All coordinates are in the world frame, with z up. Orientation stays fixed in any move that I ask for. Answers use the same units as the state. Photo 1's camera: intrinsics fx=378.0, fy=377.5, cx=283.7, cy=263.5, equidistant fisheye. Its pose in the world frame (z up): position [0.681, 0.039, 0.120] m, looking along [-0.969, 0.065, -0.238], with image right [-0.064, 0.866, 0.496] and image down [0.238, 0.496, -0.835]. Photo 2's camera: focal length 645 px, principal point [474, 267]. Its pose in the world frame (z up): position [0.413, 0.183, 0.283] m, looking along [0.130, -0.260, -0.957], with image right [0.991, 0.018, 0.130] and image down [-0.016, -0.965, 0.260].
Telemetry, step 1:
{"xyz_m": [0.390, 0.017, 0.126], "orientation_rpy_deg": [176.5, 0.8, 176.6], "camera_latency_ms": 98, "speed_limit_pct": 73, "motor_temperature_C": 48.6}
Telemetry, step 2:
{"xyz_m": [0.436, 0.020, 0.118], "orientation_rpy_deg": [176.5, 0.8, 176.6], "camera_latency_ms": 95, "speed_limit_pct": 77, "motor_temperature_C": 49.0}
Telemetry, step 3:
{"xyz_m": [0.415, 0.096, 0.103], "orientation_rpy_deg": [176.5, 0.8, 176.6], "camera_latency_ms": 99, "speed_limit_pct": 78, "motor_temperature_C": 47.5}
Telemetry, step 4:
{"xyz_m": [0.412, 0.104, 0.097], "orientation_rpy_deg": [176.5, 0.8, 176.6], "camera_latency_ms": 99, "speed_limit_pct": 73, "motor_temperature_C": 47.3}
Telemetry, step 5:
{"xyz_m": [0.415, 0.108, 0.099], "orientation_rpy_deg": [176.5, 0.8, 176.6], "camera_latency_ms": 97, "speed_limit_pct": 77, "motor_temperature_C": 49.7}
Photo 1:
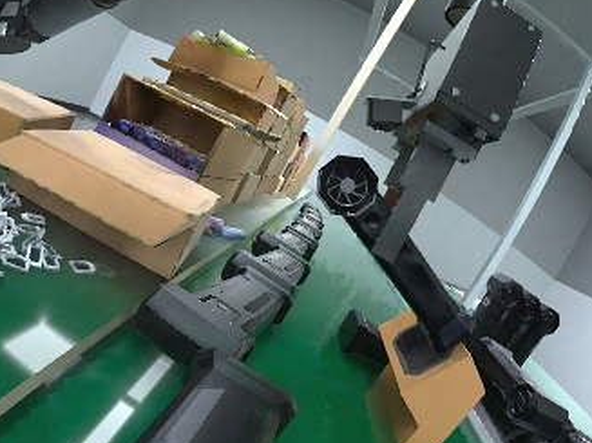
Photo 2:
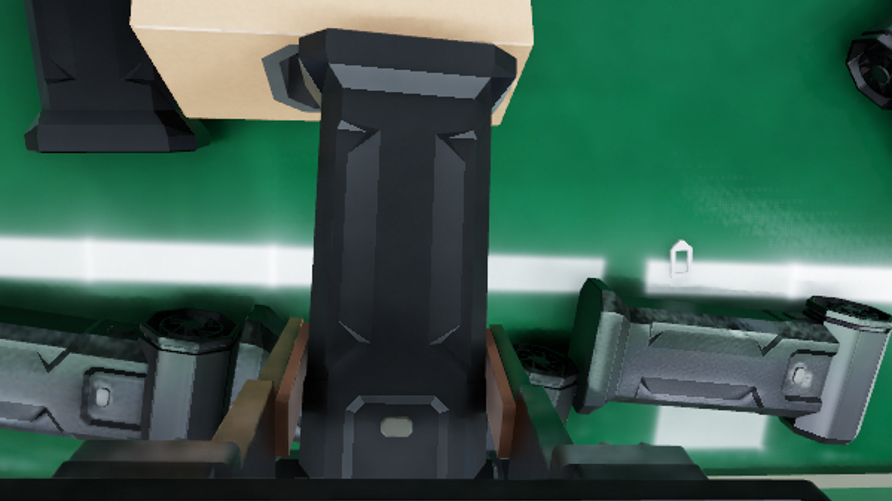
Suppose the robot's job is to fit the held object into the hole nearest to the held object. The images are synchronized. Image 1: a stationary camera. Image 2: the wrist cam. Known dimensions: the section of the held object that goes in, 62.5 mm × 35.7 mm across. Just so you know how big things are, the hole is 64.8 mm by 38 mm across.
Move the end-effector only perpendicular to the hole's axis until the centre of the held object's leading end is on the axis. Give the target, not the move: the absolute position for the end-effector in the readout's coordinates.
[0.407, 0.097, 0.078]

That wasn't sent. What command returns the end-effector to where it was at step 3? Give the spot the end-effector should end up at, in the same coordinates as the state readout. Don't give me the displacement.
[0.415, 0.096, 0.103]

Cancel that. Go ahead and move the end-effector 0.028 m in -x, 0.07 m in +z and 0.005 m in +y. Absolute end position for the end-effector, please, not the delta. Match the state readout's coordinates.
[0.387, 0.113, 0.169]
